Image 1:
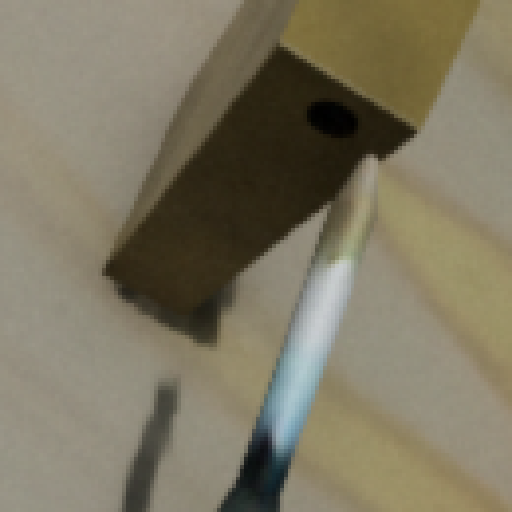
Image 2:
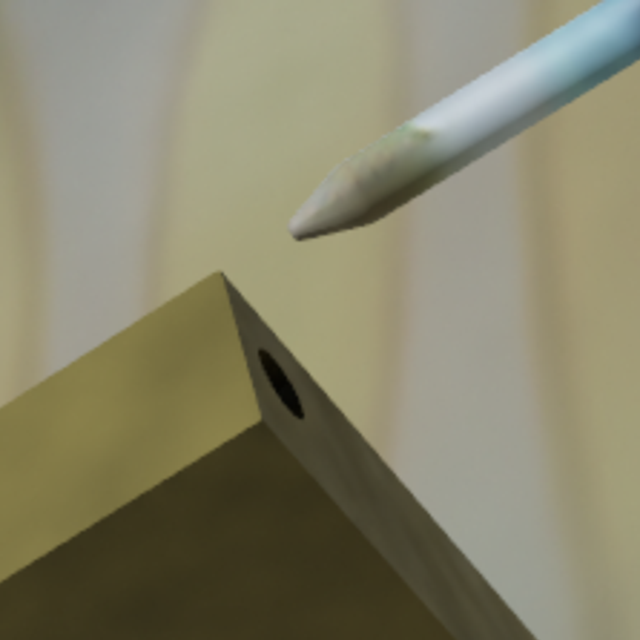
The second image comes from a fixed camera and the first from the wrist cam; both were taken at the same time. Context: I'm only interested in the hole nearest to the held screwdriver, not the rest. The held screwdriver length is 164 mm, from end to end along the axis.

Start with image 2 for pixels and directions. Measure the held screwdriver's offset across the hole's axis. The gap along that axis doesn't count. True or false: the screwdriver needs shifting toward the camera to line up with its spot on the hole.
False

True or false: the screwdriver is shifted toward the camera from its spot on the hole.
True

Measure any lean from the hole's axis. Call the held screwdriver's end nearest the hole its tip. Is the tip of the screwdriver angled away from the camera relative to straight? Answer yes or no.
no

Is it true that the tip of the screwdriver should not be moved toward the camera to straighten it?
Yes

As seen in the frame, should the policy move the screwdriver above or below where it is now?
Below

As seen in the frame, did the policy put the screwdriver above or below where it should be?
Above

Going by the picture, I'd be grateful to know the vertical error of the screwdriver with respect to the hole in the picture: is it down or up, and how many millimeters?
Up, 9.8 mm
